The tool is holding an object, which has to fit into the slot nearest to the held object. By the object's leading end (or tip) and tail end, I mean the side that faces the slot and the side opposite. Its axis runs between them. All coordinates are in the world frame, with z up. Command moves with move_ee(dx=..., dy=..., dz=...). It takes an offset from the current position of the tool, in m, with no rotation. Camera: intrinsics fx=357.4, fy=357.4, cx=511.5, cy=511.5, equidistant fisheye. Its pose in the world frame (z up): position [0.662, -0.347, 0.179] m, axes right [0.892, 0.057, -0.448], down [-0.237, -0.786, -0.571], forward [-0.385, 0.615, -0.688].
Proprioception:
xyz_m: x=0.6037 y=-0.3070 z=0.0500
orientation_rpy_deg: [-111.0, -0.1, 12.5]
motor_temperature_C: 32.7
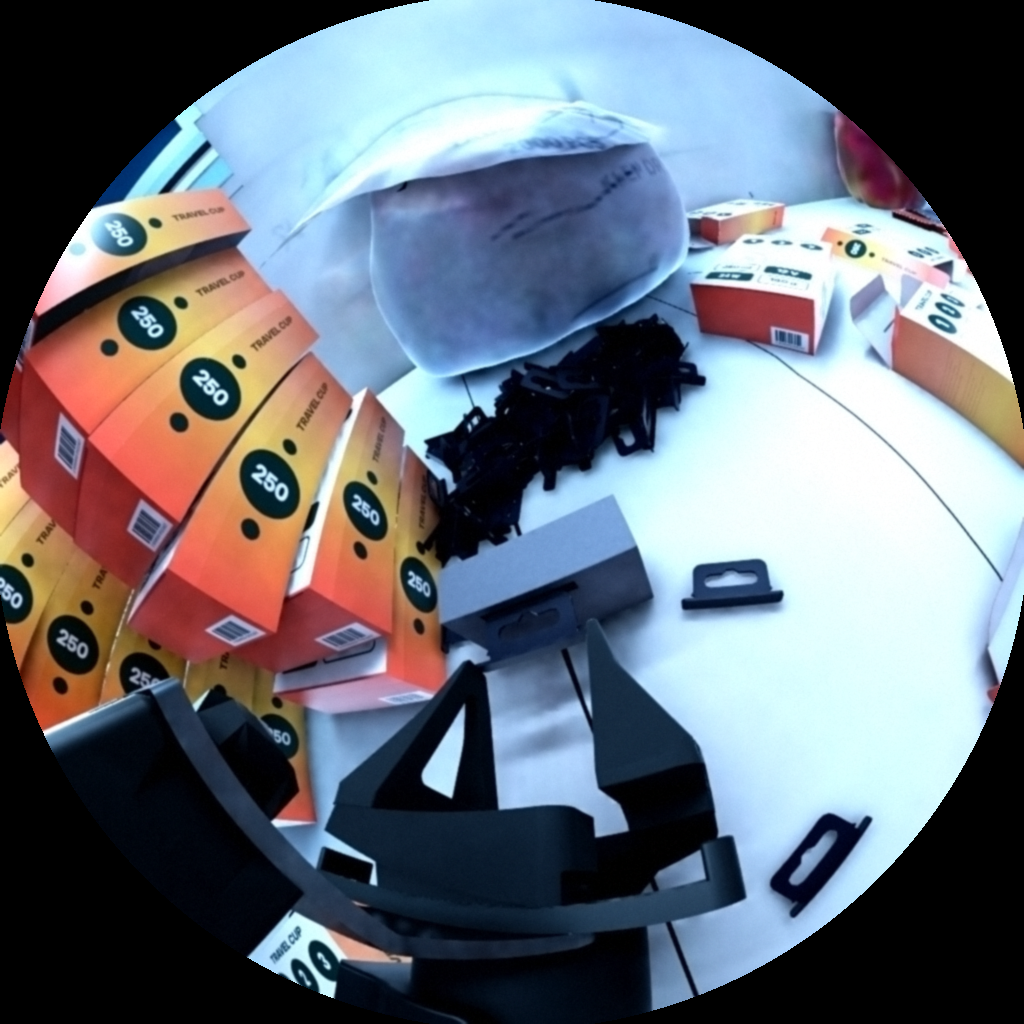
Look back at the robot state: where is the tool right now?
x=0.6037 y=-0.3070 z=0.0500
